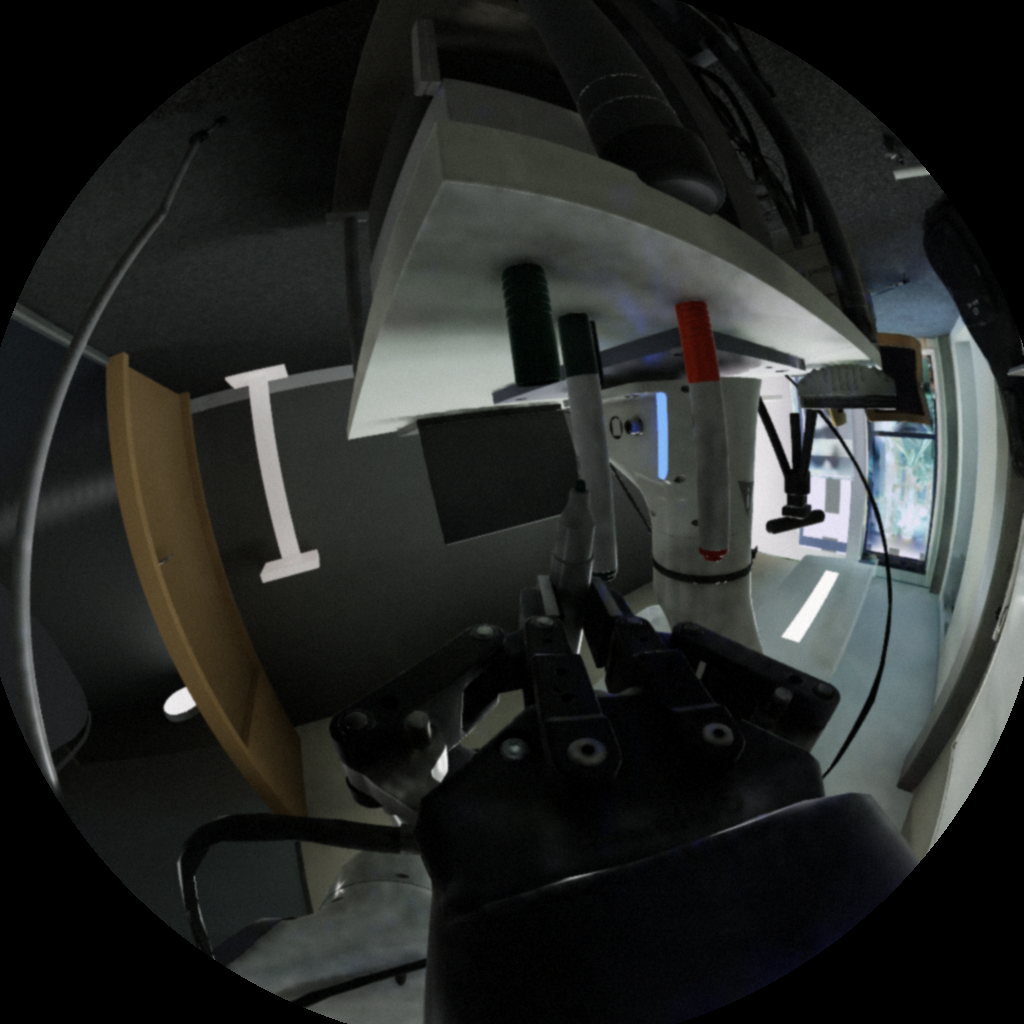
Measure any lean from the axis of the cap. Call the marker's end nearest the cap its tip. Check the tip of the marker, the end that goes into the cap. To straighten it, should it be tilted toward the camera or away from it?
Away from it

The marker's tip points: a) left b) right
b

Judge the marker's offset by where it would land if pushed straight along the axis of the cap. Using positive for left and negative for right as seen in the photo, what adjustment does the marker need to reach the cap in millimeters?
+9.7 mm
